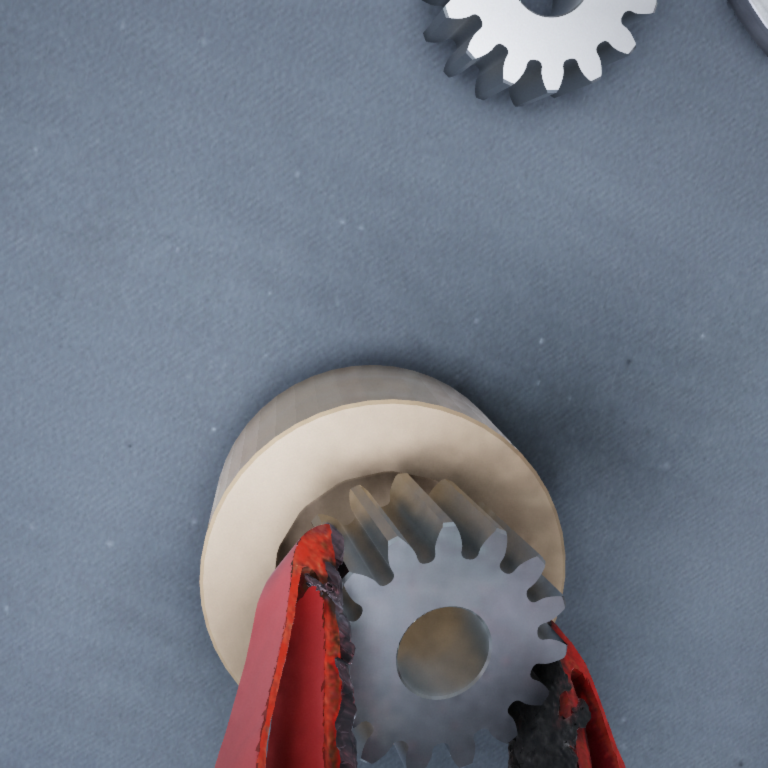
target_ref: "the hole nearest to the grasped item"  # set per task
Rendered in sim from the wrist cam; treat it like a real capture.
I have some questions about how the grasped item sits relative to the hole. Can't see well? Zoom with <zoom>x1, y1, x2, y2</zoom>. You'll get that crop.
<zoom>120, 308, 580, 768</zoom>
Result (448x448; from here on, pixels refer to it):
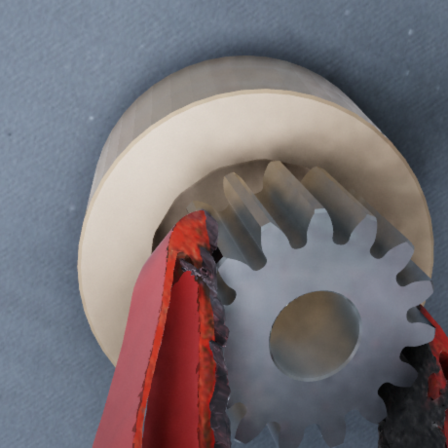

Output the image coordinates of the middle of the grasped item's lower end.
(271, 269)

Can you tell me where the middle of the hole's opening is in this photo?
(259, 265)

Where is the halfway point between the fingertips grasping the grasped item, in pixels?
(292, 278)

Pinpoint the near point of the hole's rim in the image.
(230, 163)

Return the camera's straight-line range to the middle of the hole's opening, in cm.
17.7 cm

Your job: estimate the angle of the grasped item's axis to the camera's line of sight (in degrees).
29

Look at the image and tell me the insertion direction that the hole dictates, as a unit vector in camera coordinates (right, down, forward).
[-0.11, -0.19, 0.97]

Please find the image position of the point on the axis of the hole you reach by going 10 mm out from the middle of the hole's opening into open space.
(265, 287)

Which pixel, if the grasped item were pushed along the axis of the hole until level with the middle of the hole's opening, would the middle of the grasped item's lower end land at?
(265, 248)

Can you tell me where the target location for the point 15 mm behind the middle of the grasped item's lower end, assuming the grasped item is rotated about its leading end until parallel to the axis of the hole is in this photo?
(282, 306)

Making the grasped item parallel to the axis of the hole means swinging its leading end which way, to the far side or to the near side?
far side

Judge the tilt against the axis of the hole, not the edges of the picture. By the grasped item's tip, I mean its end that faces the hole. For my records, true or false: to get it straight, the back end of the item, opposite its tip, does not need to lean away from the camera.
True

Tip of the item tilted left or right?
Left

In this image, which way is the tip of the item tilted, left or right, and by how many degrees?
Left, 8 degrees

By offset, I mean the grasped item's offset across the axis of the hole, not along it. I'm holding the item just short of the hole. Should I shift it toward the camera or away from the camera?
I should shift it away from the camera.
